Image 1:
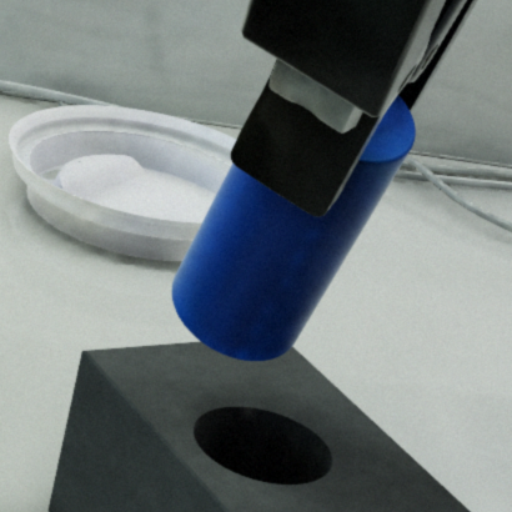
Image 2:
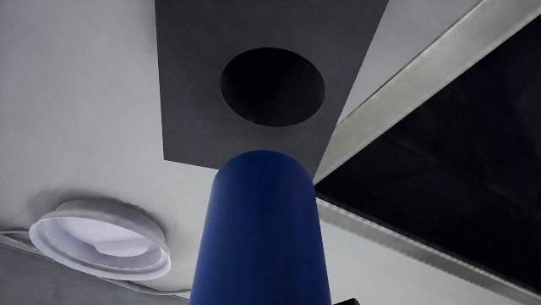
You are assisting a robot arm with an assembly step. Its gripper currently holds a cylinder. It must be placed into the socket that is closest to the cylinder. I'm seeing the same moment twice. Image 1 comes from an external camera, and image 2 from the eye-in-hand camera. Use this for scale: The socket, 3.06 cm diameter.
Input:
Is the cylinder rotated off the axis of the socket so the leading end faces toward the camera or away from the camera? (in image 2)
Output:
Away

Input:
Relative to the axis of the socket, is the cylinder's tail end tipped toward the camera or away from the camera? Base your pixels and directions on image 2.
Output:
Toward

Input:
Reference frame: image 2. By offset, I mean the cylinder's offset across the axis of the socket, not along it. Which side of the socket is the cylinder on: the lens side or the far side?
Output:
the far side

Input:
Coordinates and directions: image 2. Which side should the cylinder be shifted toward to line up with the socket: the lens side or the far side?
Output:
the lens side

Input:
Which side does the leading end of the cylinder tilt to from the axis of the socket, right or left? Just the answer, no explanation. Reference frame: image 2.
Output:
Left

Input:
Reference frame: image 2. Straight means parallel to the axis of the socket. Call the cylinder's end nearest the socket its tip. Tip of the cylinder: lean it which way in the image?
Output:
Right
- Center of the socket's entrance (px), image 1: (262, 444)
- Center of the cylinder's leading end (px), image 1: (235, 308)
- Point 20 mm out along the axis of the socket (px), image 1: (284, 363)
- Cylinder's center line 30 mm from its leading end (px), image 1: (287, 215)
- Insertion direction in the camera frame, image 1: [-0.18, 0.90, 0.40]
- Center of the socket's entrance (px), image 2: (272, 90)
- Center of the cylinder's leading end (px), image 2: (262, 193)
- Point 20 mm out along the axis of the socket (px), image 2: (264, 143)
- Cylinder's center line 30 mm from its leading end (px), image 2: (261, 271)
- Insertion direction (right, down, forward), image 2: [0.10, -0.77, 0.62]
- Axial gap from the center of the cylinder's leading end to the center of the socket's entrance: 24 mm
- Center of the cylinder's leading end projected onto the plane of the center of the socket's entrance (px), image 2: (271, 132)
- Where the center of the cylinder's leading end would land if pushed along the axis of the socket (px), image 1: (211, 402)
